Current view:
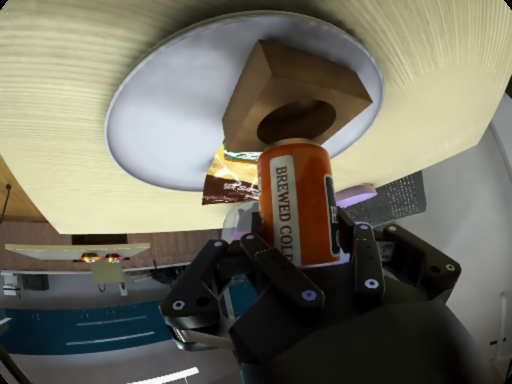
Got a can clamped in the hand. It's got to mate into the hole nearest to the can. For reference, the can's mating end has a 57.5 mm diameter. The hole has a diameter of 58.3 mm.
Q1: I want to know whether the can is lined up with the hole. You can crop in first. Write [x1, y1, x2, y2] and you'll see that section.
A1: [160, 30, 430, 300]
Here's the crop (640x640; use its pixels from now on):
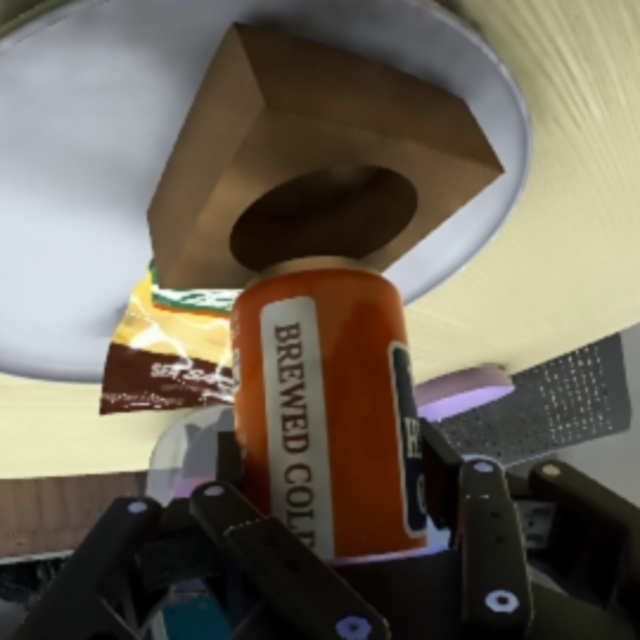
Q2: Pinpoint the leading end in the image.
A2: (313, 286)
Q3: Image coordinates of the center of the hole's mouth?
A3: (325, 227)
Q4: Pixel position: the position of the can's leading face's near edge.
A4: (301, 255)
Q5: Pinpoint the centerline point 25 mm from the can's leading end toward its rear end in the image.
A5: (320, 357)
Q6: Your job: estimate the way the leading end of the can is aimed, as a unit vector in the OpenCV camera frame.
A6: [-0.05, -0.97, 0.23]
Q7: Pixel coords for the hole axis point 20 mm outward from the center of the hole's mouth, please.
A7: (345, 286)
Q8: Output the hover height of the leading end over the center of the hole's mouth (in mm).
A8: 6 mm
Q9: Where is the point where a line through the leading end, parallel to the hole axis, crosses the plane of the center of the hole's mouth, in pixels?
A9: (309, 271)
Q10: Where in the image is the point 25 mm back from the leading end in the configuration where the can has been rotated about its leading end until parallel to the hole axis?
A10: (332, 354)
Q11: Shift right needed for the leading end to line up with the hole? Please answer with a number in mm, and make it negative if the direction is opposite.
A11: 9
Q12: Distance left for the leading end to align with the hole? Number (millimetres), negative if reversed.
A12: -9
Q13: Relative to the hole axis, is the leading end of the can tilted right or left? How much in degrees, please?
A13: Right, 9°
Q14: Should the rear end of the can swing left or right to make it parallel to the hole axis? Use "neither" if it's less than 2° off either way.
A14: Right
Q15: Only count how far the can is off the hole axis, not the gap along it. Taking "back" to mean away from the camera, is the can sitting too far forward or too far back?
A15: too far back
